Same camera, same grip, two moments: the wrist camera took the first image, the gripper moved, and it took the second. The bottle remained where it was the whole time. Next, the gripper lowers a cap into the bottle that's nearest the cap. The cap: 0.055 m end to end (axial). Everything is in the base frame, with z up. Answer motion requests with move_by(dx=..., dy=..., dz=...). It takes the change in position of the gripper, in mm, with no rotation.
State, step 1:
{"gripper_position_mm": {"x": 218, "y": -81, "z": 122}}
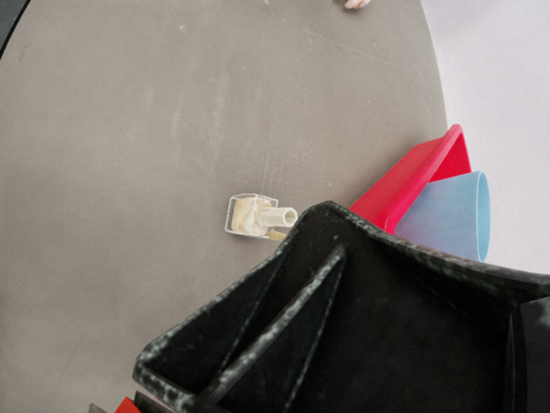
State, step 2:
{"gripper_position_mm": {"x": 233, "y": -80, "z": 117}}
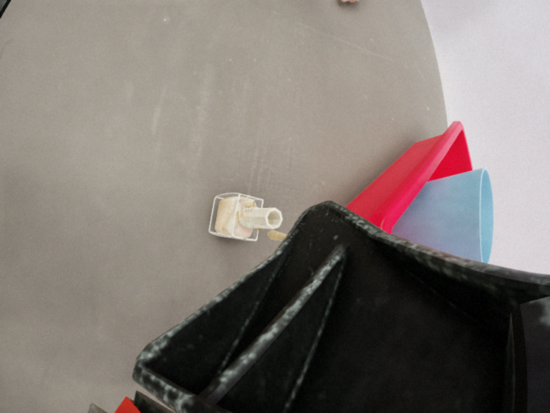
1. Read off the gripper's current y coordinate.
-80
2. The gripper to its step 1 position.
move_by(dx=-15, dy=-1, dz=5)
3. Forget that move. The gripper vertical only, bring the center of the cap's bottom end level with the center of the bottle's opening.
move_by(dx=0, dy=0, dz=-3)
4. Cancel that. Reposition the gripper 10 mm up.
move_by(dx=0, dy=0, dz=10)
